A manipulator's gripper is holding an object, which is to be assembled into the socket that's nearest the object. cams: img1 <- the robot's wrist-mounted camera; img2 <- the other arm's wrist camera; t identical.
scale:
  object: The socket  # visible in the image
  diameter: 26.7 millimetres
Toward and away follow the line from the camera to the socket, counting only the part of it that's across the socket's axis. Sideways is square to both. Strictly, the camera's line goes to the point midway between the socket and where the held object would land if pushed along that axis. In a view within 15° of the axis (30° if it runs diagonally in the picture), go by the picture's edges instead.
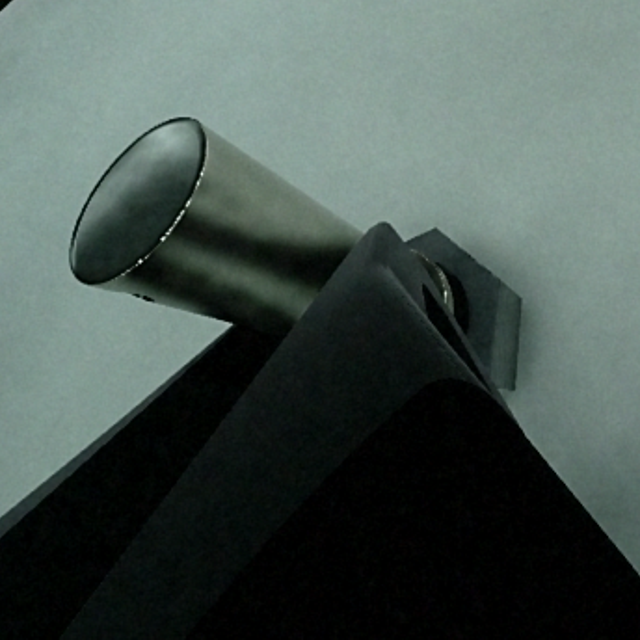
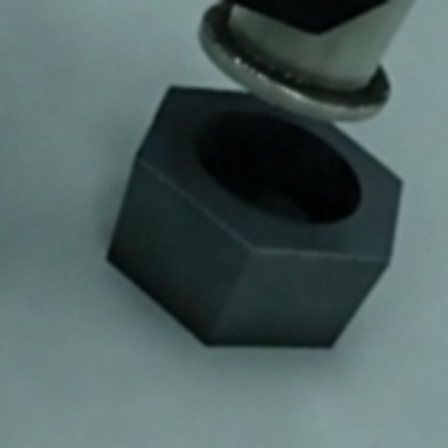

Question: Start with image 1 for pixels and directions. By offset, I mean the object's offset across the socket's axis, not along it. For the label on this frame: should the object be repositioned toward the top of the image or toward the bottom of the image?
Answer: Top

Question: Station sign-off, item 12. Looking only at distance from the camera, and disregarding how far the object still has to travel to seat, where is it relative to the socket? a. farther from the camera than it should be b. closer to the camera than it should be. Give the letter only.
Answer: b

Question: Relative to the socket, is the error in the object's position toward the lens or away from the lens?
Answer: Toward the lens
